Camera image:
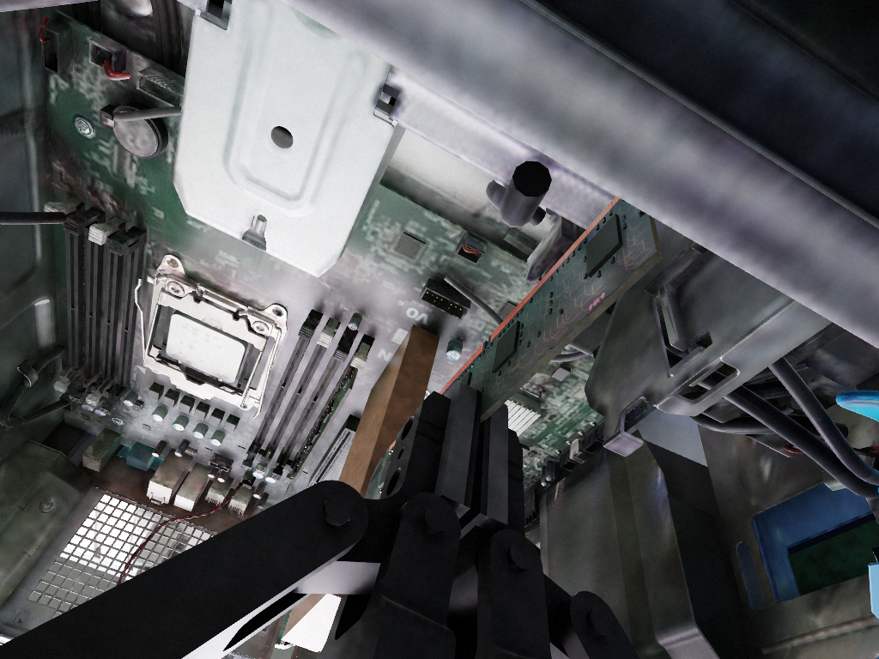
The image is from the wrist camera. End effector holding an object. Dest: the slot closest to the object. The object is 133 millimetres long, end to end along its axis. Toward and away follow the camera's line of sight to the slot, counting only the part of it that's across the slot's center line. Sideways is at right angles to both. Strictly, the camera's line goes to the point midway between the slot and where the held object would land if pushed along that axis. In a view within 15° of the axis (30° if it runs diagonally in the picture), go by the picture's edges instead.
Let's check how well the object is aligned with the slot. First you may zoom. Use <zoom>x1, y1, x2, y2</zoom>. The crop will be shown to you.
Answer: <zoom>200, 260, 570, 630</zoom>
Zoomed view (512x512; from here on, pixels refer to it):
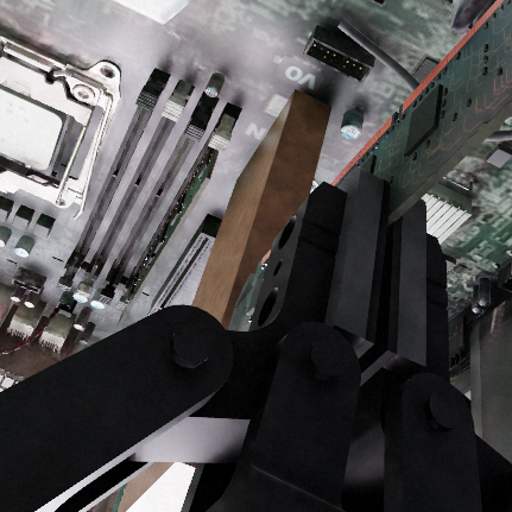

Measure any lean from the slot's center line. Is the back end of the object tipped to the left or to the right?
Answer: right

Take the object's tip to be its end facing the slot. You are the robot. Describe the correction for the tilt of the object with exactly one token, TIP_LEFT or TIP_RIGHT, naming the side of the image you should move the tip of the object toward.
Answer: TIP_RIGHT

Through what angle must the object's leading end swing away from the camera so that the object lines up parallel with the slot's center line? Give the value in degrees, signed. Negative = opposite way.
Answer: -1

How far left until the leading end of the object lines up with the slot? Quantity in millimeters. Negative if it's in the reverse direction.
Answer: -2

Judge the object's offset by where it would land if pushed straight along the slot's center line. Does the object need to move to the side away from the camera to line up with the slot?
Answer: Yes

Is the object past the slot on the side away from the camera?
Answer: No

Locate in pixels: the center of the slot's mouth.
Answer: (237, 333)

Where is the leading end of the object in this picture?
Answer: (245, 313)

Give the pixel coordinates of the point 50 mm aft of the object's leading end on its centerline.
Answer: (336, 220)

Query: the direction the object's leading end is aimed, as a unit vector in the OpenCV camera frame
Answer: [-0.46, 0.59, 0.66]

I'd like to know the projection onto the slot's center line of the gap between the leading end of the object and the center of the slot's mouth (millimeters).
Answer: 13 mm

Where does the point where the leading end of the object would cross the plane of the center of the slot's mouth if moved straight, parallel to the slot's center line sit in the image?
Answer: (228, 334)

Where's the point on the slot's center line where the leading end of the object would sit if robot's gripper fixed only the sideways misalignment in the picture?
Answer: (255, 313)
